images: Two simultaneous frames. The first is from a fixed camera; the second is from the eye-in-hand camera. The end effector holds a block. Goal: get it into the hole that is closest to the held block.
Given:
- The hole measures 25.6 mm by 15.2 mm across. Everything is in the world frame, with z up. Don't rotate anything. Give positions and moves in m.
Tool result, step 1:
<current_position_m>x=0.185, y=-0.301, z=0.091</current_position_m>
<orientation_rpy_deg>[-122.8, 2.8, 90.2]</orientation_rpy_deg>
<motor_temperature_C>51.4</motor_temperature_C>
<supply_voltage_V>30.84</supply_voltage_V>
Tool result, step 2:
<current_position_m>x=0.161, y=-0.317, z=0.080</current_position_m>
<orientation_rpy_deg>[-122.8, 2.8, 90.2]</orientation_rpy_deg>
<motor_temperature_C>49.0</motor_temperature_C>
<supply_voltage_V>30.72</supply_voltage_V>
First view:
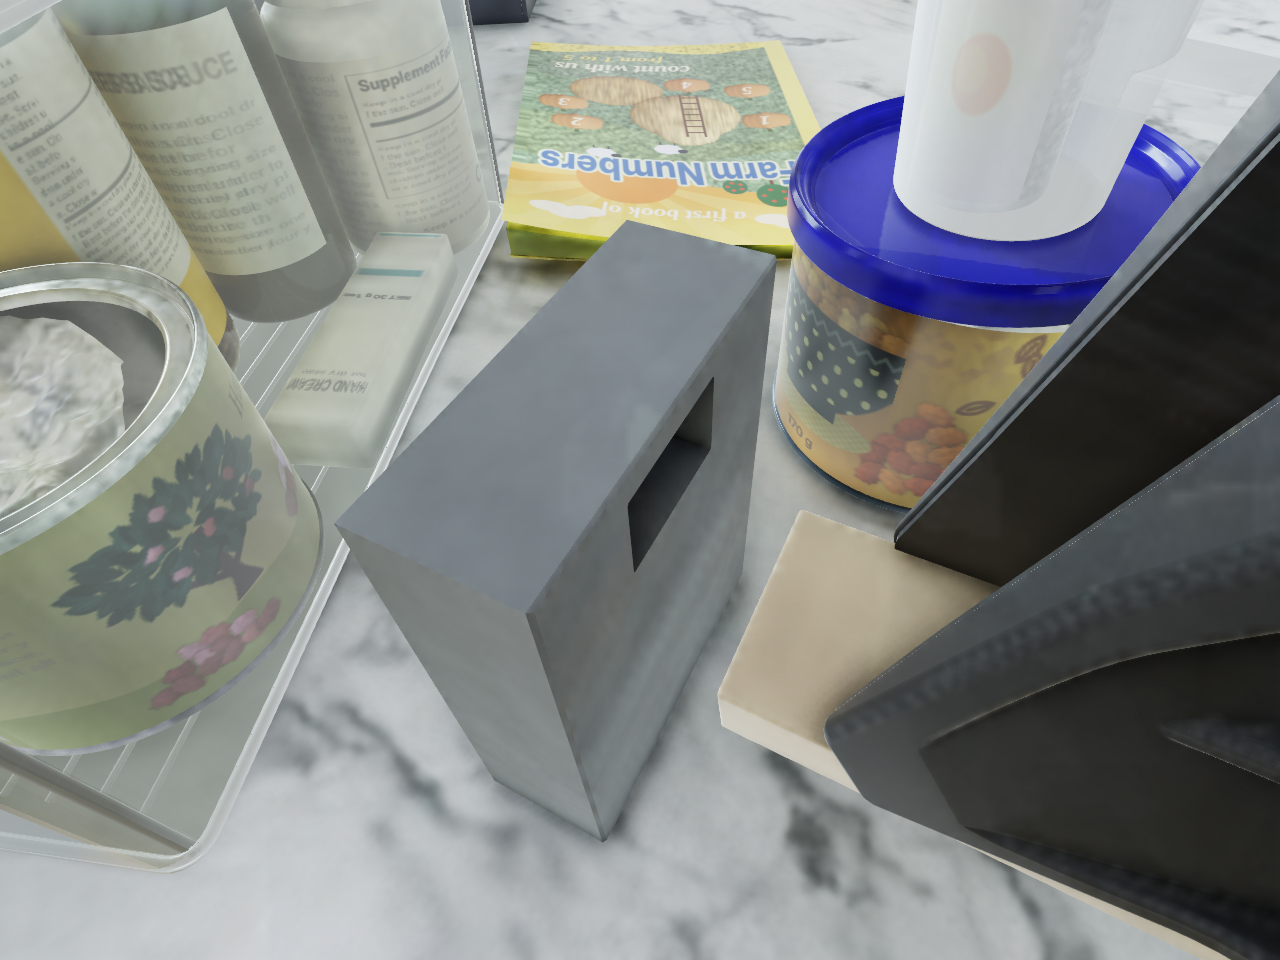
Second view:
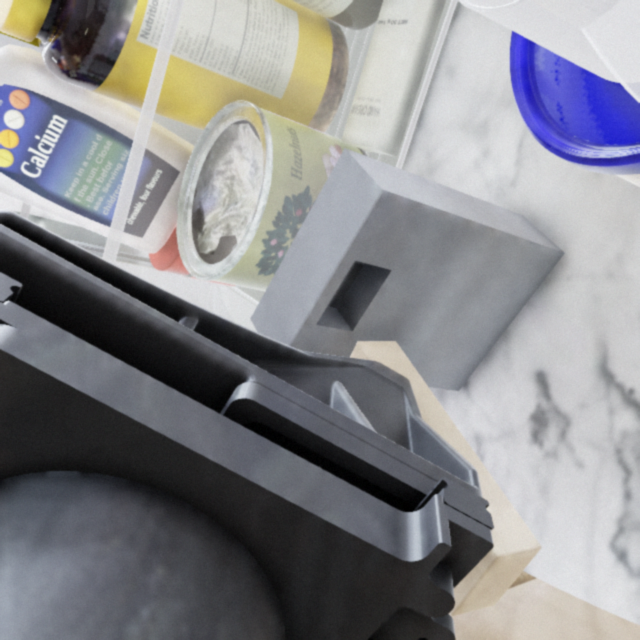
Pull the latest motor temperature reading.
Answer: 49.0 C
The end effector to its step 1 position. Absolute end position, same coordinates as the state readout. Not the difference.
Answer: x=0.185, y=-0.301, z=0.091
